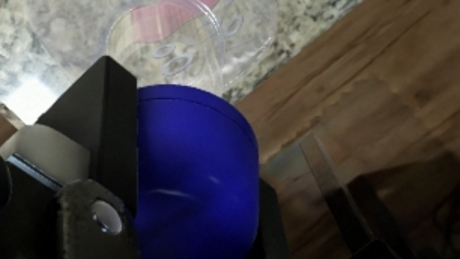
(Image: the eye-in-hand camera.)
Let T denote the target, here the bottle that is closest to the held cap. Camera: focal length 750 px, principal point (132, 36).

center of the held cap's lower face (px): (172, 151)
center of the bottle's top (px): (165, 87)
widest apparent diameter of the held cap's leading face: 171 px
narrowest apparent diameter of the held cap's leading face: 128 px
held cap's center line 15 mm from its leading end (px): (166, 213)
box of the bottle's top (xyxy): [107, 33, 223, 139]
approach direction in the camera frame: [-0.03, -0.34, 0.94]
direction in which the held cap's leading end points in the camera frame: [0.11, -0.54, 0.83]
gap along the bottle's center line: 29 mm
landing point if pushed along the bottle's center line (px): (161, 86)
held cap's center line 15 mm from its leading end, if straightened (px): (180, 196)
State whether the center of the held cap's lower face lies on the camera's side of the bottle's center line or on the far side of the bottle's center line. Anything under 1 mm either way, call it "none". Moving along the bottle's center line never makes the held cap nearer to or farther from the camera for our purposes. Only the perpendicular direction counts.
none
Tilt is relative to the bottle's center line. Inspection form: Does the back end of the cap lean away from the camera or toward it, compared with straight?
The back end leans 12° away from the camera.
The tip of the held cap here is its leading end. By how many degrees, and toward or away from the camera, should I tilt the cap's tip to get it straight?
12 degrees, away from the camera.
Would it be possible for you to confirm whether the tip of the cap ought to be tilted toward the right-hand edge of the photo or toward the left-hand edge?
It ought to be tilted toward the left-hand edge.
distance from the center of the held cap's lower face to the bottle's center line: 1 mm
